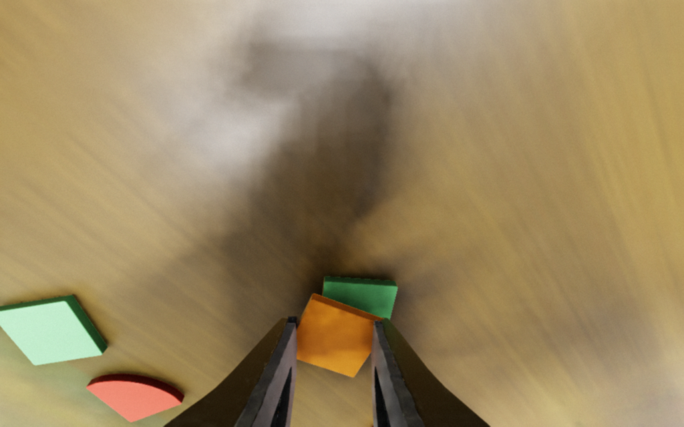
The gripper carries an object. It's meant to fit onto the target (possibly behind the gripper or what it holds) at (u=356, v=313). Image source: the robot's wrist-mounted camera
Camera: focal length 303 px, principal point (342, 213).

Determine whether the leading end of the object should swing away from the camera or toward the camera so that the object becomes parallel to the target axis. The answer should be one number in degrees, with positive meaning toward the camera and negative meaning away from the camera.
1
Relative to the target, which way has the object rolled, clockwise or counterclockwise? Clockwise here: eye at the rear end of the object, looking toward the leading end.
clockwise
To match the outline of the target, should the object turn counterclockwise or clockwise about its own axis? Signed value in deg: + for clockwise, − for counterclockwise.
-17
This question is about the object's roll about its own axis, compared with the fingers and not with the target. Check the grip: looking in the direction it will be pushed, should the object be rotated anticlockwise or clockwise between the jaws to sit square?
It should be rotated anticlockwise between the jaws.
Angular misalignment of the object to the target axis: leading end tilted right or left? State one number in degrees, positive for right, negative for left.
5
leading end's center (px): (334, 333)
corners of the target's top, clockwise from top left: (324, 281), (398, 286), (384, 340), (317, 337)
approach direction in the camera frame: [-0.06, -0.42, 0.90]
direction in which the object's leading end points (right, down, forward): [0.02, -0.41, 0.91]
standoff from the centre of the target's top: 8.1 mm
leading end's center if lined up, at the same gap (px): (358, 331)
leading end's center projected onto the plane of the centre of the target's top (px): (333, 315)
